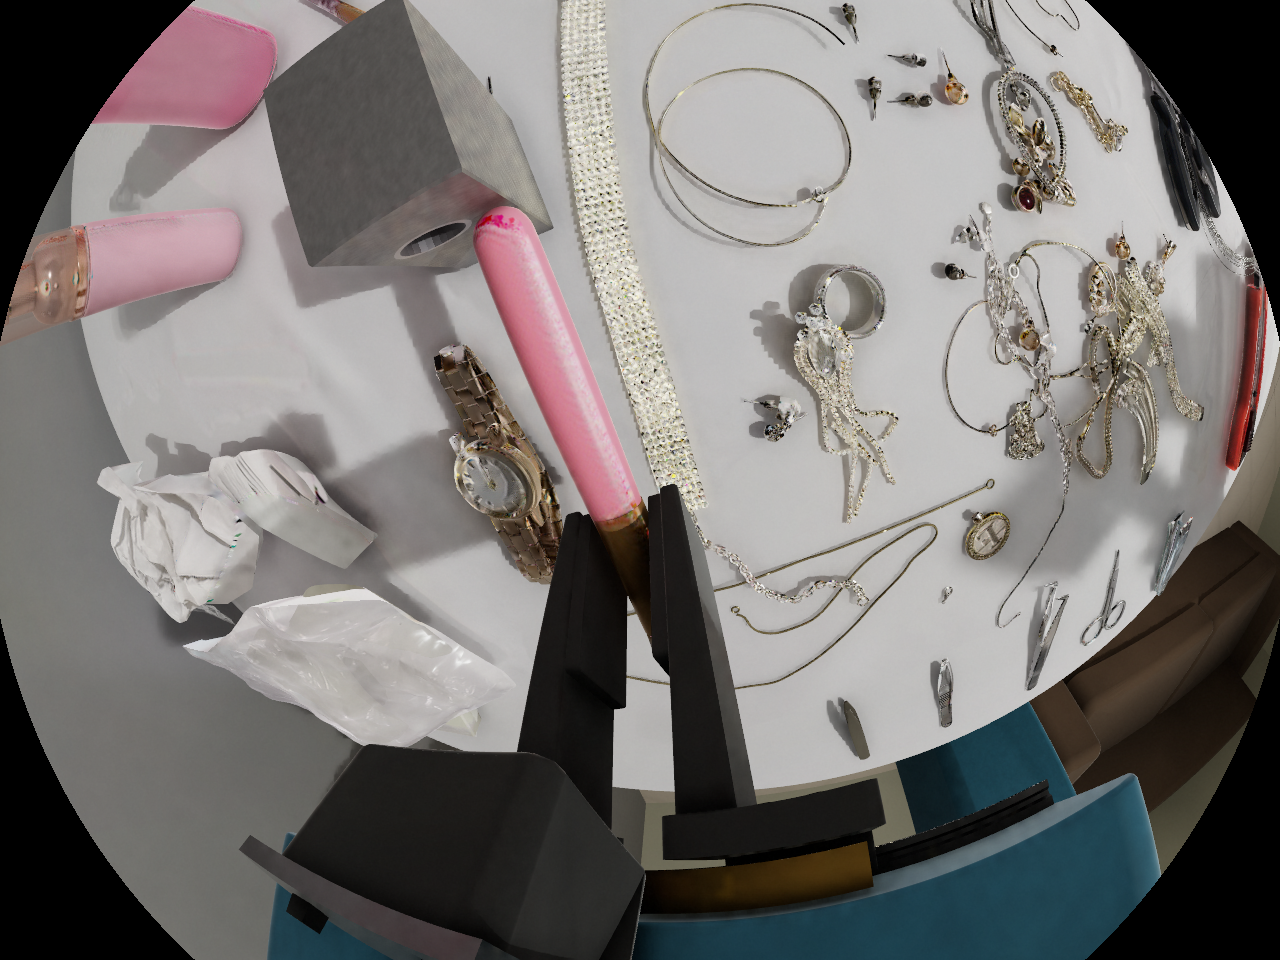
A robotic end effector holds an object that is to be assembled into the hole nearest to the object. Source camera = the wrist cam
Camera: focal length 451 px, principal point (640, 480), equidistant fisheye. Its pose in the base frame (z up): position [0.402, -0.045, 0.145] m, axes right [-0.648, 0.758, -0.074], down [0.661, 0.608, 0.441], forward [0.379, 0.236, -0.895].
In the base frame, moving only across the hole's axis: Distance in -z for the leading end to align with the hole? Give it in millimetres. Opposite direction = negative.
0.9
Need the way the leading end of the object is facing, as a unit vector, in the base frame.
[-0.48, -0.88, -0.03]
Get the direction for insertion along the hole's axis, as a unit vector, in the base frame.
[-0.50, -0.87, 0.00]
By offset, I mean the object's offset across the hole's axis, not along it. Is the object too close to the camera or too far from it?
Too close
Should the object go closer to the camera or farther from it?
Farther
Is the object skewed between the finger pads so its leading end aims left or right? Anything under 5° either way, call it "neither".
neither
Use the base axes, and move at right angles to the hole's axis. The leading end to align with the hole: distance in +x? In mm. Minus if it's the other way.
13.2
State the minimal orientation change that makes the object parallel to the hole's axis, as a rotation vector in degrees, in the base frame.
[-1, 1, -1]
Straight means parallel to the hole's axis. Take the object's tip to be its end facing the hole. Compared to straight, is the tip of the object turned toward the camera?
No
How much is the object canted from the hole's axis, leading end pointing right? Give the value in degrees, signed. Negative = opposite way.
-1
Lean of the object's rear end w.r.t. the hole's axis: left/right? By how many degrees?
1° right
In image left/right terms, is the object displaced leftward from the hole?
No
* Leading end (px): (492, 210)
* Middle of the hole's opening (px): (432, 239)
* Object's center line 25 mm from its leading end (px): (536, 317)
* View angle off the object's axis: 73°
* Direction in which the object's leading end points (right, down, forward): [-0.35, -0.86, -0.37]
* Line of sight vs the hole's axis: 75°
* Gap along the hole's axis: 0.9 mm
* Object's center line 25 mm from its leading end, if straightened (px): (535, 317)
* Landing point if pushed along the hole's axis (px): (491, 206)
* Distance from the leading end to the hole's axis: 15.3 mm
